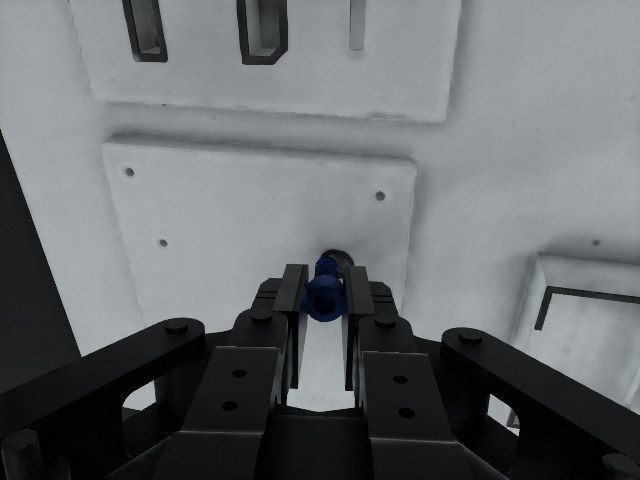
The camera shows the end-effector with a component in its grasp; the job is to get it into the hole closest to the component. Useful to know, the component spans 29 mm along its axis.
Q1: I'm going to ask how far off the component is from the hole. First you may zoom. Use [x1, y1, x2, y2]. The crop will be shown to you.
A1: [270, 230, 370, 330]
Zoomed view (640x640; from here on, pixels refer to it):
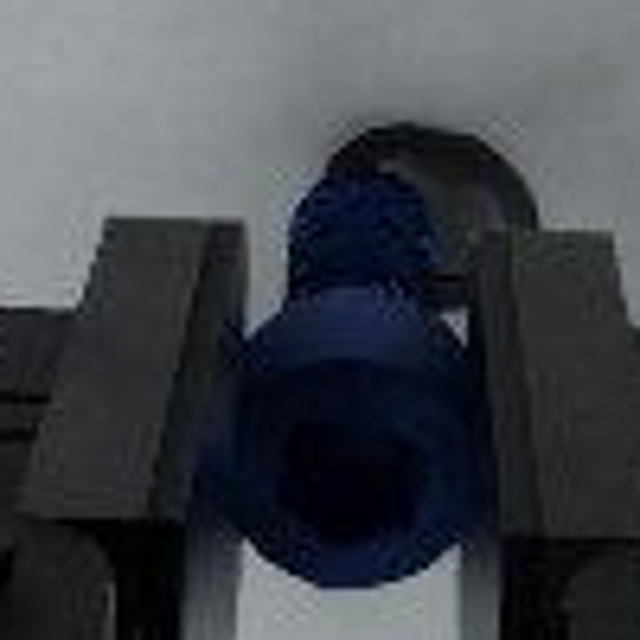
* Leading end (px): [362, 230]
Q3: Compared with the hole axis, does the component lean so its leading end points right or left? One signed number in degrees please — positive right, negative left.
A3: -8
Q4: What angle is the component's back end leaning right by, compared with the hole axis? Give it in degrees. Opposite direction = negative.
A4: 8
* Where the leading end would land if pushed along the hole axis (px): [370, 211]
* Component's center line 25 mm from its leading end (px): [351, 444]
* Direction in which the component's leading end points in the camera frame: [0.03, -0.37, 0.93]
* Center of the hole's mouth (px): [428, 220]
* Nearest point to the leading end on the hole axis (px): [422, 239]
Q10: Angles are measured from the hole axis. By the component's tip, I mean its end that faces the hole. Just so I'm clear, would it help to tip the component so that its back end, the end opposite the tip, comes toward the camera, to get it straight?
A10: No
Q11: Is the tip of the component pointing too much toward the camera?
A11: No
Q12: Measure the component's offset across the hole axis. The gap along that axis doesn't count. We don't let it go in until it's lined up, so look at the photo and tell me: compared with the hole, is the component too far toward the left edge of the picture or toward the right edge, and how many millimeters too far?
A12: Toward the left edge, 3 mm
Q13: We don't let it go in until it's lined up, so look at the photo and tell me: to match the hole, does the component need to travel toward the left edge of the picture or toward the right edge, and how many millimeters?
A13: Toward the right edge, 3 mm
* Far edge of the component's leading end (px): [342, 293]
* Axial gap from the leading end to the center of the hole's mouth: 2 mm
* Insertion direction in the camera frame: [0.22, -0.52, 0.83]
